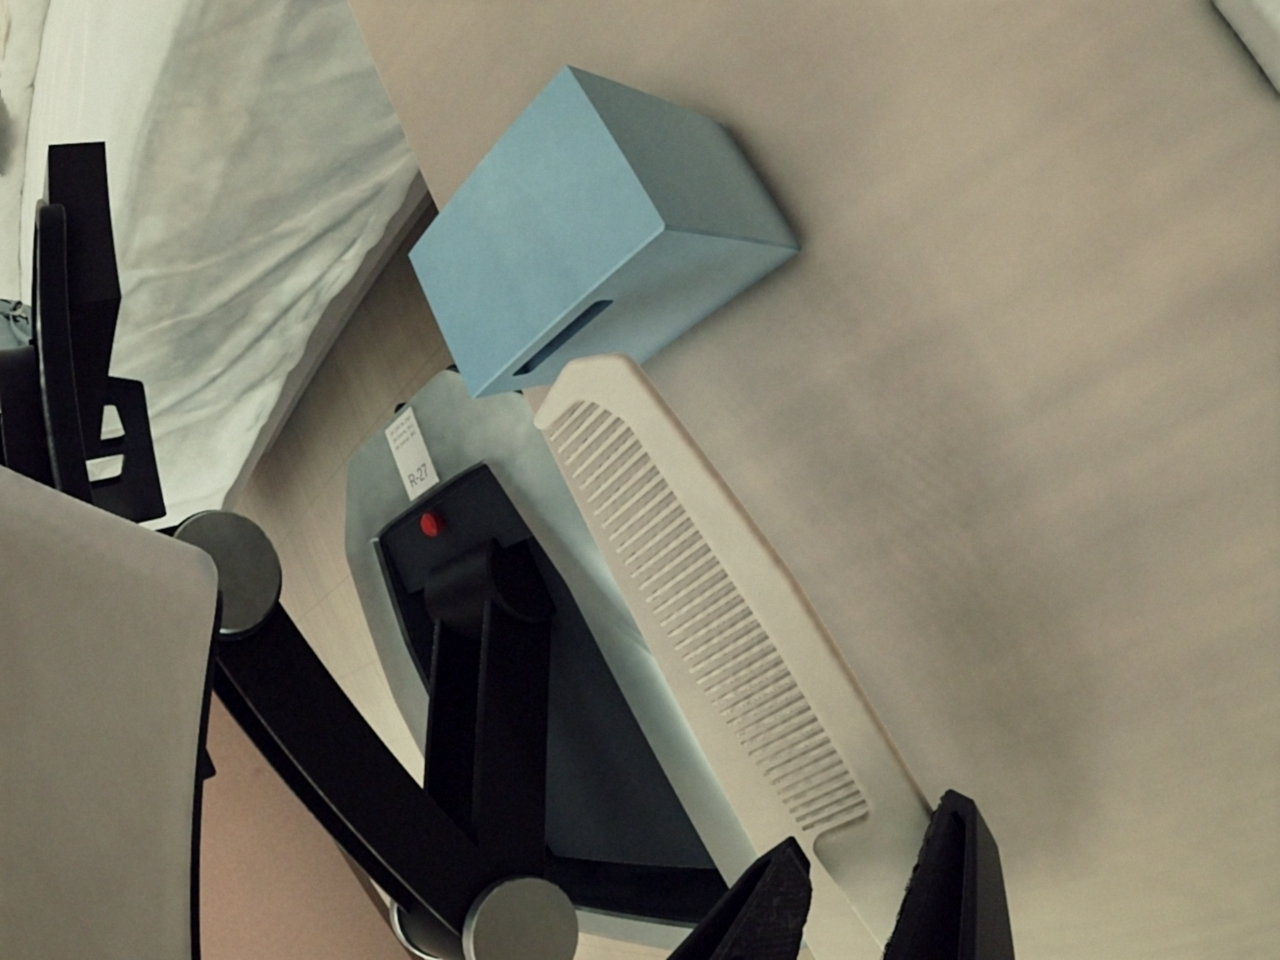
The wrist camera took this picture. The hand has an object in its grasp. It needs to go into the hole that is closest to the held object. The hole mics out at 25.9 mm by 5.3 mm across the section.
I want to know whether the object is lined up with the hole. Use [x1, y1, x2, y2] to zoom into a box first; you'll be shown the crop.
[330, 110, 970, 750]
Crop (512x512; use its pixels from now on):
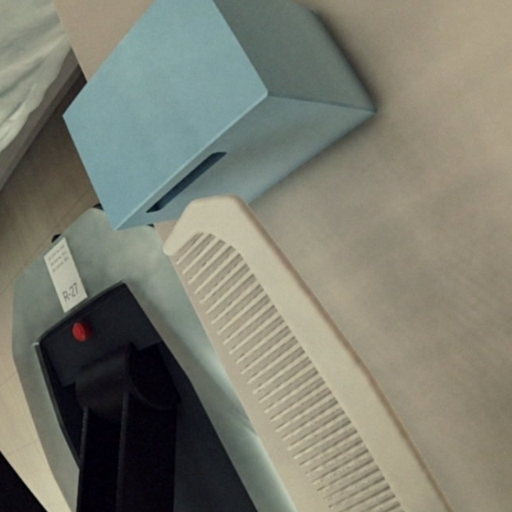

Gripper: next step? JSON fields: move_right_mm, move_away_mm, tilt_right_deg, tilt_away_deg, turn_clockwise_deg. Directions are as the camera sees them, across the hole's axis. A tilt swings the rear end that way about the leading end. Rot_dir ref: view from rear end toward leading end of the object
{"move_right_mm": 0.5, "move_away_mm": 3.7, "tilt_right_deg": -5, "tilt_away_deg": -3, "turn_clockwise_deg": -9}
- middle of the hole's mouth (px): (184, 183)
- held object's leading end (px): (191, 202)
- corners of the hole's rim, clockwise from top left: (143, 213), (213, 152), (229, 151), (159, 210)
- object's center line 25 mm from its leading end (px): (252, 301)
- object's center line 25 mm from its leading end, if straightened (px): (243, 306)
